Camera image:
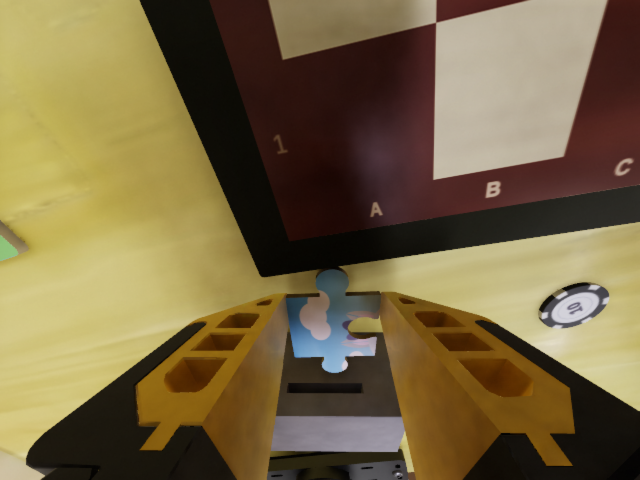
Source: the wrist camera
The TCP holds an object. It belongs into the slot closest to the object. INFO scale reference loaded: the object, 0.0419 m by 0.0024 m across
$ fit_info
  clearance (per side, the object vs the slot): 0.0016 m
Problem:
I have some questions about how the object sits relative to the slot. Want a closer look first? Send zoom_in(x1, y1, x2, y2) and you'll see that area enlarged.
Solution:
zoom_in(270, 230, 450, 410)
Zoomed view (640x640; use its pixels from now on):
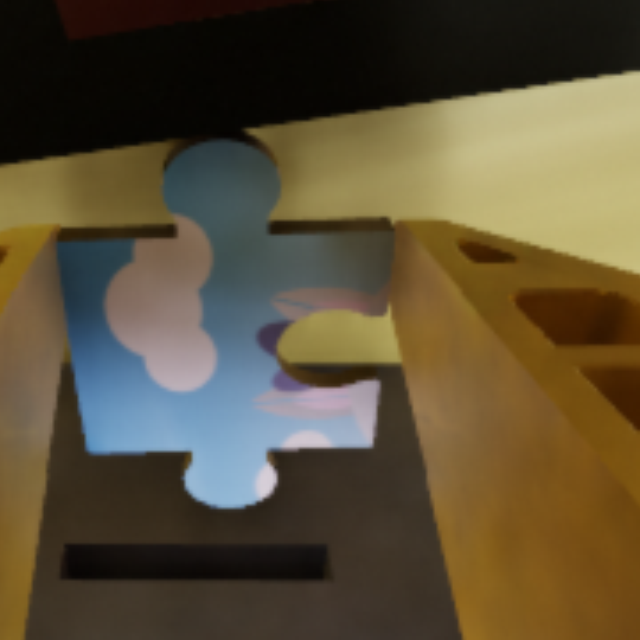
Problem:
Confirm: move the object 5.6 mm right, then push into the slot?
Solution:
No. That move goes the wrong way. Tilt the object's back end 2.1° right, pivoting on its leading end. Shift the object 5.6 mm left. Then push it straight in.
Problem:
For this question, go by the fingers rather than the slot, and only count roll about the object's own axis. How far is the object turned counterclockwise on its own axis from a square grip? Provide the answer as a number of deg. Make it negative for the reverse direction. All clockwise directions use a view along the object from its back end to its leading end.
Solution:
+0.5
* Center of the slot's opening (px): (195,562)
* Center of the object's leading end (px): (230,499)
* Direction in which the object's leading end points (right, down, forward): [0.05, 0.88, 0.46]
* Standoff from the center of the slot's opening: 16.5 mm
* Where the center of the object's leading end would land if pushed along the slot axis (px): (229,559)
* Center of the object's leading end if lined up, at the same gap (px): (195,502)
